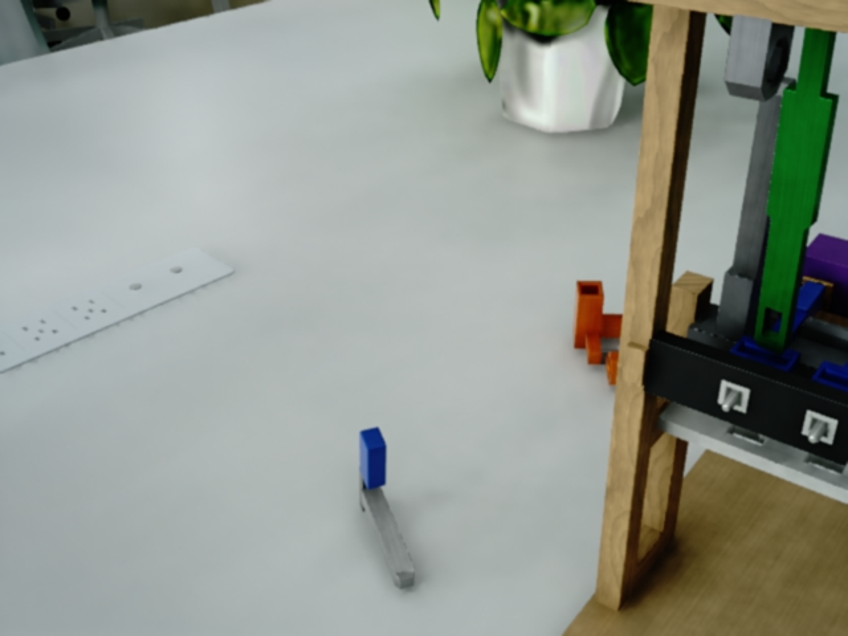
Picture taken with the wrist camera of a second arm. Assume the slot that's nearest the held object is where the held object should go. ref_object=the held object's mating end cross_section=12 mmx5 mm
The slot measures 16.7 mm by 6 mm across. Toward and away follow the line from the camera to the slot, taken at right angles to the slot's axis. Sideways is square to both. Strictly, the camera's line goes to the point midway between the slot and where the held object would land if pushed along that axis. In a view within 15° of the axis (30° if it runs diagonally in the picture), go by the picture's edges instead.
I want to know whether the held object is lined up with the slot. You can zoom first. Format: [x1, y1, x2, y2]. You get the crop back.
[708, 230, 848, 370]
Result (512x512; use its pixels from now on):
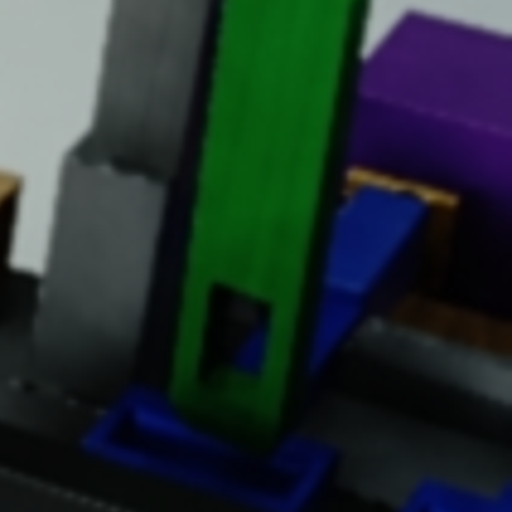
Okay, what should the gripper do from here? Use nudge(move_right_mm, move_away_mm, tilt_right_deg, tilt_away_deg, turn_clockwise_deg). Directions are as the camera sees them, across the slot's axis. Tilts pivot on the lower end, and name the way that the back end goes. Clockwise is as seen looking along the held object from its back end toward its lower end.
nudge(-1.9, -1.5, 2, 5, -7)
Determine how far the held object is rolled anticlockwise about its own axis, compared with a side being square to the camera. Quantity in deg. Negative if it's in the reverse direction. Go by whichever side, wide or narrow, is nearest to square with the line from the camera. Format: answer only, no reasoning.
-23
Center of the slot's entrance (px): (207, 452)
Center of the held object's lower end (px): (229, 440)
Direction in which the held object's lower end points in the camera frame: [0.09, 0.80, 0.59]
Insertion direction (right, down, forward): [0.02, 0.85, 0.53]
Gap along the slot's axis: 0.9 mm
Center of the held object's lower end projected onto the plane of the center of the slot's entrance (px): (228, 448)
